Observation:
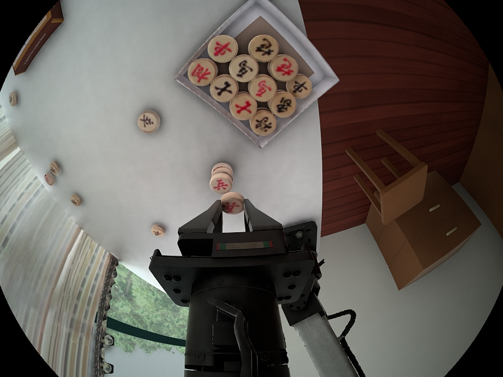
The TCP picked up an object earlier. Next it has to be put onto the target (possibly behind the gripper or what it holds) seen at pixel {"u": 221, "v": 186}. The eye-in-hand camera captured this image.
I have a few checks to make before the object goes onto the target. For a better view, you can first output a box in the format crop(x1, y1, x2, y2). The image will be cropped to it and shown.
crop(170, 140, 270, 240)
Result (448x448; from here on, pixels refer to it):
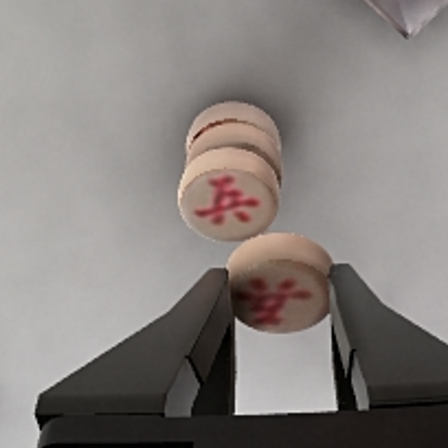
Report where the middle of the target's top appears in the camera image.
(228, 208)
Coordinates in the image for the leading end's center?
(280, 269)
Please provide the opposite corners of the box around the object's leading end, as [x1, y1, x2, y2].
[225, 229, 334, 306]
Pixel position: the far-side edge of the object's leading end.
(278, 306)
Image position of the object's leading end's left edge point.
(225, 268)
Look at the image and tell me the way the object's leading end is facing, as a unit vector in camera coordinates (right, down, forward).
[-0.08, -0.66, 0.75]
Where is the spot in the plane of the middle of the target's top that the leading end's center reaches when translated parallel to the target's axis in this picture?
(280, 209)
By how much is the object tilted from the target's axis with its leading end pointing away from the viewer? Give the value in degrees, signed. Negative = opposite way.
-1
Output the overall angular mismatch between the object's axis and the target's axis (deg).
1°
